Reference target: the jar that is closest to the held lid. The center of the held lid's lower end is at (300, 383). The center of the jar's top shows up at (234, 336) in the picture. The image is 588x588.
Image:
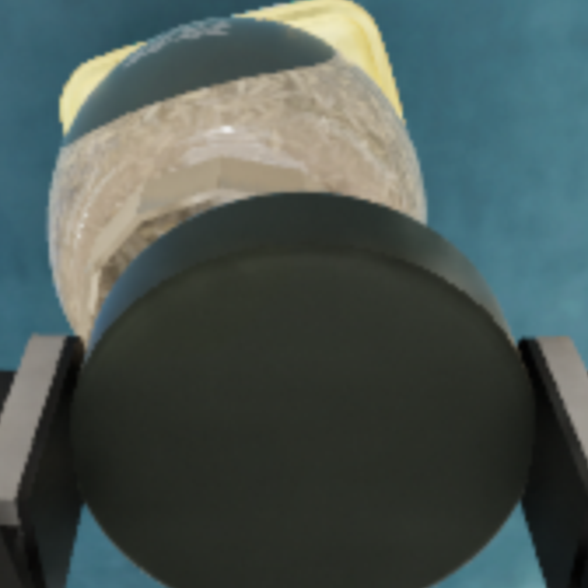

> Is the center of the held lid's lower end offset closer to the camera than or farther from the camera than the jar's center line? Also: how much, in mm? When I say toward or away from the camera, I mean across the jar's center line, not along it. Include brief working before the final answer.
Leading end at (300, 383), jar at (234, 336)
Gap along the axis ≈ 28.2 mm
Pushed straight on, it lands at (292, 295)
Its miss has a component of 40.5 px closer to the camera
Scale that way ≈ 5.0 px/mm
Offset = 40.5 / 5.0 = 8.1 mm
So: Closer, 8.1 mm
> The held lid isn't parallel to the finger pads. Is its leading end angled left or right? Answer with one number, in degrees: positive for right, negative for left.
0
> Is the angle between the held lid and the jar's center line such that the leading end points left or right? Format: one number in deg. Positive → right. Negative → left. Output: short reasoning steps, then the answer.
Leading end at (300, 383)
10 mm back along its center line: (302, 422)
If it were straight, that would be at (303, 421)
The difference has a component of 1.4 px left
At about 7.14 px/mm, that's 1.4 / 7.14 = 0.2 mm
Its back end leans asin(0.2 / 10) = 1° that way, so its leading end points right
So: 1
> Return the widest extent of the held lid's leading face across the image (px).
419 px
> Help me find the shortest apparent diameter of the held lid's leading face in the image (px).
351 px
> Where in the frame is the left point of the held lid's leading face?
(90, 384)
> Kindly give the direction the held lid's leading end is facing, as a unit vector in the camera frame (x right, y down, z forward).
[-0.08, -0.39, 0.92]
